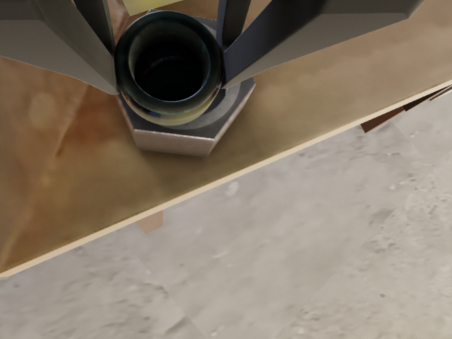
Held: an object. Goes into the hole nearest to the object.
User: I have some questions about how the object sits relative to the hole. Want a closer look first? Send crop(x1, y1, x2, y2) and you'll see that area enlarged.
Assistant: crop(50, 0, 290, 240)
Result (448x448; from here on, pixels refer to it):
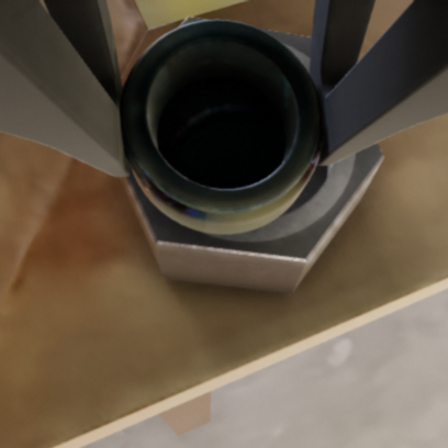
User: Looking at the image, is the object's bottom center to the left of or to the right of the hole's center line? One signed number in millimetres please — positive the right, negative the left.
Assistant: -4.5
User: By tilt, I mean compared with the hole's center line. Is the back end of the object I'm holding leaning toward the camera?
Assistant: Yes.
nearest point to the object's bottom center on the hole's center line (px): (247,116)
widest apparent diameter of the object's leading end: 188 px
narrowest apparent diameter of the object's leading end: 179 px
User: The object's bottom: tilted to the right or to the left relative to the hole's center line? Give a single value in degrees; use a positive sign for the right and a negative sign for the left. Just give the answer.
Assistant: -1
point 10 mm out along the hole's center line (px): (248,109)
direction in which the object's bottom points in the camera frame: [-0.17, 0.03, 0.98]
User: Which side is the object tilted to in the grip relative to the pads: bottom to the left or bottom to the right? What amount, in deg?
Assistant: 0°
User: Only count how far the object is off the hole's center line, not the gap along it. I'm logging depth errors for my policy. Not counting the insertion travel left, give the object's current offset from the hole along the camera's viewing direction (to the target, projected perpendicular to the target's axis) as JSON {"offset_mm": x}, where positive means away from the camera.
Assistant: {"offset_mm": -6.3}
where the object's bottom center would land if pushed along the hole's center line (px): (221,160)
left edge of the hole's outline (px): (151,123)
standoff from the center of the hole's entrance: 7.2 mm
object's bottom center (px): (222,143)
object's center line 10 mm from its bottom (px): (223,128)
